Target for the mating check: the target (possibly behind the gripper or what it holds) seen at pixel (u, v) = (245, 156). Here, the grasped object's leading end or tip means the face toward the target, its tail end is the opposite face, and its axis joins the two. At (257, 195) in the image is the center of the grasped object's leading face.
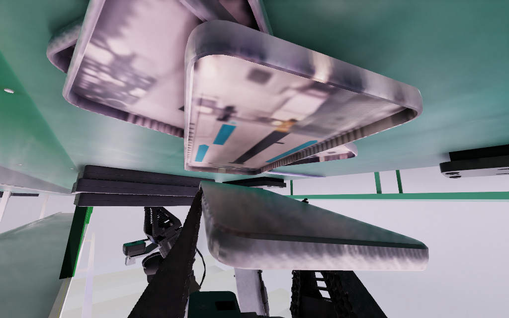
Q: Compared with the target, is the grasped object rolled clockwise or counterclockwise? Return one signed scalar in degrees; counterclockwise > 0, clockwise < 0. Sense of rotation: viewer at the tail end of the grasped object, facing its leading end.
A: 2
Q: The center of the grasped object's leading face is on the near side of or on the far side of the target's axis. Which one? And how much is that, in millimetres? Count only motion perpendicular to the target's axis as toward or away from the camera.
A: Unclear from this view: somewhere between 7.0 mm to the far side and 19.0 mm to the far side. A closer look or another angle would help.
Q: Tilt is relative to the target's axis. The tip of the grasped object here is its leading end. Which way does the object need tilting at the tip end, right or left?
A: Left
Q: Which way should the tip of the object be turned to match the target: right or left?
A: Left
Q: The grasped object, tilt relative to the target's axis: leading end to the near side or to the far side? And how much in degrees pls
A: near side, 8°
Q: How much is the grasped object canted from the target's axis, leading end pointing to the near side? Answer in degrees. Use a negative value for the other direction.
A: 8
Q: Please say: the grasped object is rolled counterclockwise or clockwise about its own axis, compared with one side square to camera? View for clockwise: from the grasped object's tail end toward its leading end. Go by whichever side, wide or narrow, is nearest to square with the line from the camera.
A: clockwise
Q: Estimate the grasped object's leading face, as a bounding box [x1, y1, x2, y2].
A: [200, 179, 442, 247]
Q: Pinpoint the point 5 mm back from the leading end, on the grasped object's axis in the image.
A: (256, 202)
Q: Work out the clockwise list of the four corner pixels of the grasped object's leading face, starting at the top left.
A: (200, 179), (265, 189), (442, 247), (216, 232)
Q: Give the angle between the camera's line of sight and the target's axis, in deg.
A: 76°
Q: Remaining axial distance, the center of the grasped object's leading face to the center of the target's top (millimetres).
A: 24.9 mm
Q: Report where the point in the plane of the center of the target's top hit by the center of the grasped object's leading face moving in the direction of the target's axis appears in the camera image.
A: (258, 161)
